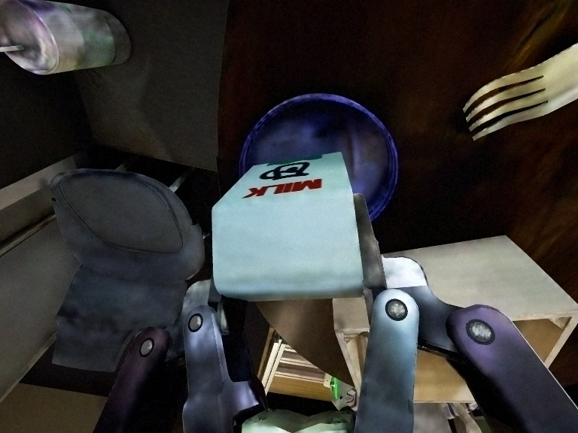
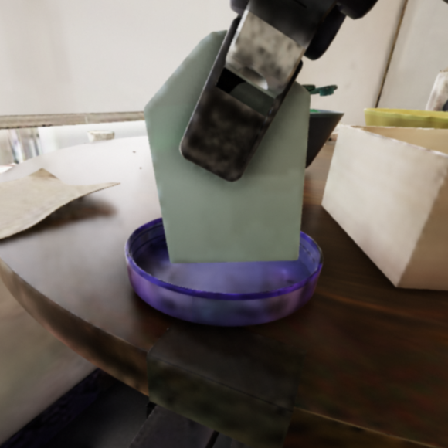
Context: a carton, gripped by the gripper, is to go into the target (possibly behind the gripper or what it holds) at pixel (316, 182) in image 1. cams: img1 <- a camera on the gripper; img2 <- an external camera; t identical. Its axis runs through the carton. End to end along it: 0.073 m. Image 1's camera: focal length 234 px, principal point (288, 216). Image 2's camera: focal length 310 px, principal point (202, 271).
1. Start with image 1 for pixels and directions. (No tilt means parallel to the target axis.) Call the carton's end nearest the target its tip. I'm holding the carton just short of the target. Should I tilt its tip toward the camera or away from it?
Toward the camera.

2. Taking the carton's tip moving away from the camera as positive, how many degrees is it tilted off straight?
7°

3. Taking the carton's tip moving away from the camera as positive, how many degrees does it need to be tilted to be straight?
-7°

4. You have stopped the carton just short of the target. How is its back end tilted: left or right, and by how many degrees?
Left, 2°

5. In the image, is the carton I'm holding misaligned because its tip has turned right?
Yes

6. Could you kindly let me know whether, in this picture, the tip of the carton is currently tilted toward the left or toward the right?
The tip is tilted toward the right.

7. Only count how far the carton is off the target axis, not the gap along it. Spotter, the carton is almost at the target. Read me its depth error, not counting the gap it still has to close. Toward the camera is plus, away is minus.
-7.4 mm

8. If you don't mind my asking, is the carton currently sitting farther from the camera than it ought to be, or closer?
farther

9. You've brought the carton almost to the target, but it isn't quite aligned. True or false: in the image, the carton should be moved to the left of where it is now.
False
